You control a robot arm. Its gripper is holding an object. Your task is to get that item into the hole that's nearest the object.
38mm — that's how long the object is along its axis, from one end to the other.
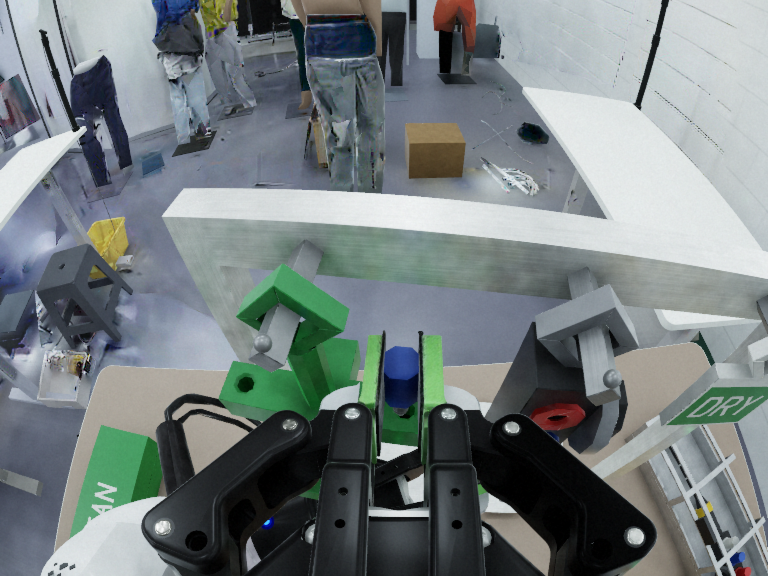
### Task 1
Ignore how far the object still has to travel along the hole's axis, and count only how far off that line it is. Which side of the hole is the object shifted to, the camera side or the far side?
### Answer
The camera side, 6.7 mm.
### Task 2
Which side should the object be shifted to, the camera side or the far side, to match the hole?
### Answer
The far side, 6.7 mm.
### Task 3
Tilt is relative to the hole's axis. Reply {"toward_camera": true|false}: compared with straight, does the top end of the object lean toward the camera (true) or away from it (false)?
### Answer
{"toward_camera": false}
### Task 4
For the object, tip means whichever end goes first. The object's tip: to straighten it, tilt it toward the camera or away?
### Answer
Away, by 7°.
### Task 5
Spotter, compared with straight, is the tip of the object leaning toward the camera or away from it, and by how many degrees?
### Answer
Toward the camera, 7°
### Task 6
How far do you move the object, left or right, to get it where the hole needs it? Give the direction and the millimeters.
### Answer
2.2 mm right
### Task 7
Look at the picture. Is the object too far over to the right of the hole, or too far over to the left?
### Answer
left
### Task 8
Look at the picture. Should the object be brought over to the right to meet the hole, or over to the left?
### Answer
right
